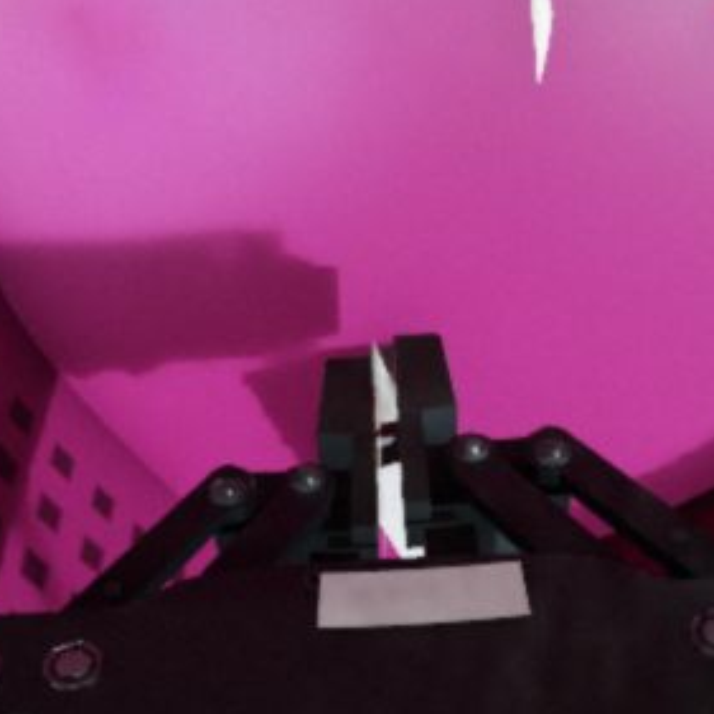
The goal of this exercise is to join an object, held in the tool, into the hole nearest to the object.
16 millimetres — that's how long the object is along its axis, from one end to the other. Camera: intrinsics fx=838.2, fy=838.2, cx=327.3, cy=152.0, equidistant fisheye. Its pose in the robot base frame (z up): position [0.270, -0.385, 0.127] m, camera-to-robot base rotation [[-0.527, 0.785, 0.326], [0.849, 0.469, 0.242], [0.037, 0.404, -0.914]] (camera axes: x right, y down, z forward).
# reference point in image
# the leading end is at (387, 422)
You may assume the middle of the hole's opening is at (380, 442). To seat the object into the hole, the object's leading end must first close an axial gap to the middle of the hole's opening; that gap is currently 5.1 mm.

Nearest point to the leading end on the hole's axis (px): (369, 422)
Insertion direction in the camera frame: [0.40, 0.83, 0.38]

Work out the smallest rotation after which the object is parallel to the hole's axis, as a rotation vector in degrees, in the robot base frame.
[-4, 3, 14]

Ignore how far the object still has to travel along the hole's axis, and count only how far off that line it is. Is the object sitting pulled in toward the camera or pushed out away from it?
Pulled in toward the camera, 2.2 mm.

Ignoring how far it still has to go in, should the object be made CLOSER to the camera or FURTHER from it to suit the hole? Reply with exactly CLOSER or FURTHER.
FURTHER

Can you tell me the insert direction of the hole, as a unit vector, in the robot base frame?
[0.57, 0.82, 0.00]
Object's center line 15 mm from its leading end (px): (374, 344)

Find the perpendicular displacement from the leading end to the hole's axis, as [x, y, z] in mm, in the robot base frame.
[2.6, -1.8, -1.5]

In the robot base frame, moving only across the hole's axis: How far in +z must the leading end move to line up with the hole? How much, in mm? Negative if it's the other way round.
-1.5

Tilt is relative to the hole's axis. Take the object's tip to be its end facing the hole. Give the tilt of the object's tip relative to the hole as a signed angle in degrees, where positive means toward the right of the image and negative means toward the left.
-15°
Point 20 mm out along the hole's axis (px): (332, 357)
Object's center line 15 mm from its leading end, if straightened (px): (351, 356)
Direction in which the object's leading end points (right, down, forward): [0.17, 0.93, 0.32]
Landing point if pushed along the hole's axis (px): (399, 442)
